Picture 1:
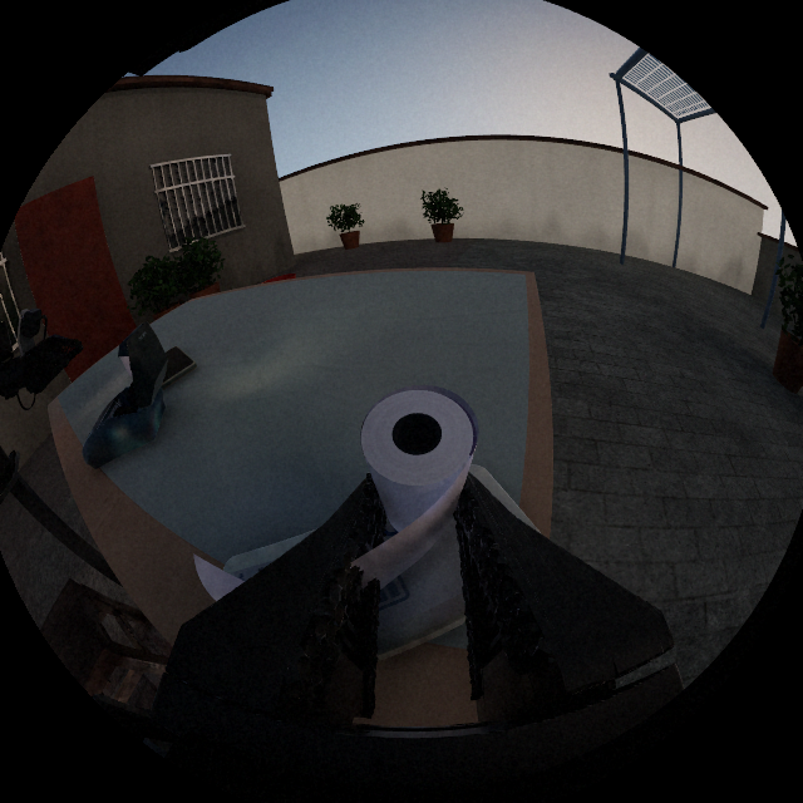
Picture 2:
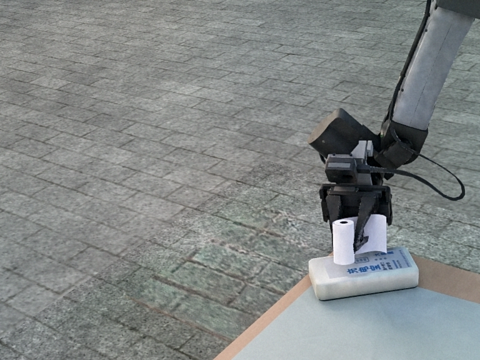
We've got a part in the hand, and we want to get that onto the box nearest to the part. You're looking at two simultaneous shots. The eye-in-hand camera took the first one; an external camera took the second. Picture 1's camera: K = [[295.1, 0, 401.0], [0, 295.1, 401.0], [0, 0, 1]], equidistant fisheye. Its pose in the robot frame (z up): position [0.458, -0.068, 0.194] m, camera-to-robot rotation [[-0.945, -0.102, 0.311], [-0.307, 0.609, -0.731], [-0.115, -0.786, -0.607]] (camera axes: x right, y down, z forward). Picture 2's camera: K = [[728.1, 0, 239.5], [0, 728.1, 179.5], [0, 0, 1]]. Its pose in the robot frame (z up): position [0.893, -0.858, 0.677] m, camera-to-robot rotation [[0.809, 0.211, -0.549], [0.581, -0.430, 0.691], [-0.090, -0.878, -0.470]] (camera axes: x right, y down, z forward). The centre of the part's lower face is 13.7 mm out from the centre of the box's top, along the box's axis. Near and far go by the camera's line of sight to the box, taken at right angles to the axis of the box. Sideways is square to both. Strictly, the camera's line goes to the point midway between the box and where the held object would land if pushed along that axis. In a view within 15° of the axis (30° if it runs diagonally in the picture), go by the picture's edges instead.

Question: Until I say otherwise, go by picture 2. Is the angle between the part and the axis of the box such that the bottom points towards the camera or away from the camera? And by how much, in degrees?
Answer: towards, 14°
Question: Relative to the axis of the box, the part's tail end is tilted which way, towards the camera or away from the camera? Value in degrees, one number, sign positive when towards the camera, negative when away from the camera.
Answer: -14
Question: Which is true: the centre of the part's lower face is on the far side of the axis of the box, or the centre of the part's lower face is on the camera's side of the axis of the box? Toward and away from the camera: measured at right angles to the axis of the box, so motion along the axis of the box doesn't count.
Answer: camera's side
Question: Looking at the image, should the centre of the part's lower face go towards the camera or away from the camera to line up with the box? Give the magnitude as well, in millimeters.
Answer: away, 2 mm
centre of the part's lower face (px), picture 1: [379, 554]
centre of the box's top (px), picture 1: [373, 573]
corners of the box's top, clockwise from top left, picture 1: [221, 558], [477, 458], [558, 551], [240, 684]
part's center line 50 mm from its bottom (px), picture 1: [349, 520]
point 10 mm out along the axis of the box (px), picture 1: [368, 564]
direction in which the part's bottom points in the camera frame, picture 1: [0.06, 0.62, 0.78]
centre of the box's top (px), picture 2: [362, 264]
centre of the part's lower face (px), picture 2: [358, 257]
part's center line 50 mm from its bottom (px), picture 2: [357, 223]
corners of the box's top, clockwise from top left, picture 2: [308, 258], [404, 245], [419, 270], [317, 284]
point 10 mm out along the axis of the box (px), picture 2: [362, 258]
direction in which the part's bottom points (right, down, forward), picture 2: [0.06, 0.97, 0.24]
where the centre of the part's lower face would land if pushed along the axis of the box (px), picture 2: [358, 265]
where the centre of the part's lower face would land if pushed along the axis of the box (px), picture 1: [385, 566]
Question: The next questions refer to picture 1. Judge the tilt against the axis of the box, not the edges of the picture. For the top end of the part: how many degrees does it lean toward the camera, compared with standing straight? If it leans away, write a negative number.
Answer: +14°
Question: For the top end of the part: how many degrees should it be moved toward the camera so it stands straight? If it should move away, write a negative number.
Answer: -14°
